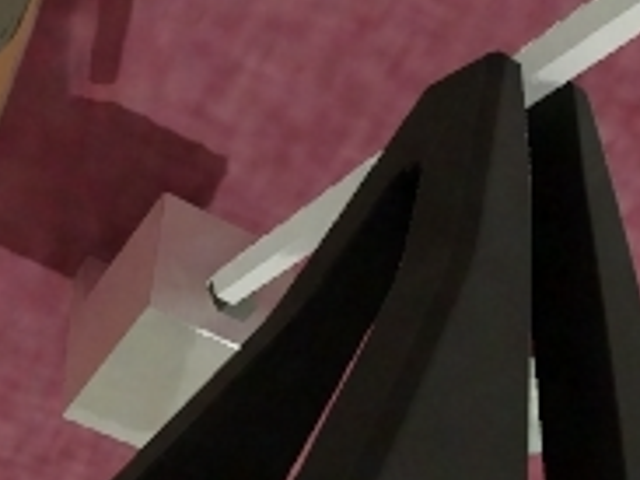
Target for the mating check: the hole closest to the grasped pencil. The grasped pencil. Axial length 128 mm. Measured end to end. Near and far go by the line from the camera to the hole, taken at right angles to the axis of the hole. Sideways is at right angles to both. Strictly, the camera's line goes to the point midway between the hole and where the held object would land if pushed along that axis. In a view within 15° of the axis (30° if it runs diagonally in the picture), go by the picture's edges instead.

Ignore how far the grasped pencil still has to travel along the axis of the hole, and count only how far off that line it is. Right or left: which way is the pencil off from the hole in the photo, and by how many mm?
Left, 2 mm

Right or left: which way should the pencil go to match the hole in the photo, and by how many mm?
Right, 2 mm

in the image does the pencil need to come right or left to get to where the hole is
right

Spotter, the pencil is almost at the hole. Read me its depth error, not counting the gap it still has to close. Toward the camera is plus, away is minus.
+8 mm

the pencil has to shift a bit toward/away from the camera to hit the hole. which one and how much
away, 8 mm

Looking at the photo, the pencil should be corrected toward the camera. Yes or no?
No

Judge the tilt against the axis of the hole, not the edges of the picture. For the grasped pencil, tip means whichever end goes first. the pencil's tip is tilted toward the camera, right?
no

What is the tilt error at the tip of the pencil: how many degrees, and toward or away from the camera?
17° away from the camera

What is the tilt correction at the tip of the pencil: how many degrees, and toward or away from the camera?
17° toward the camera
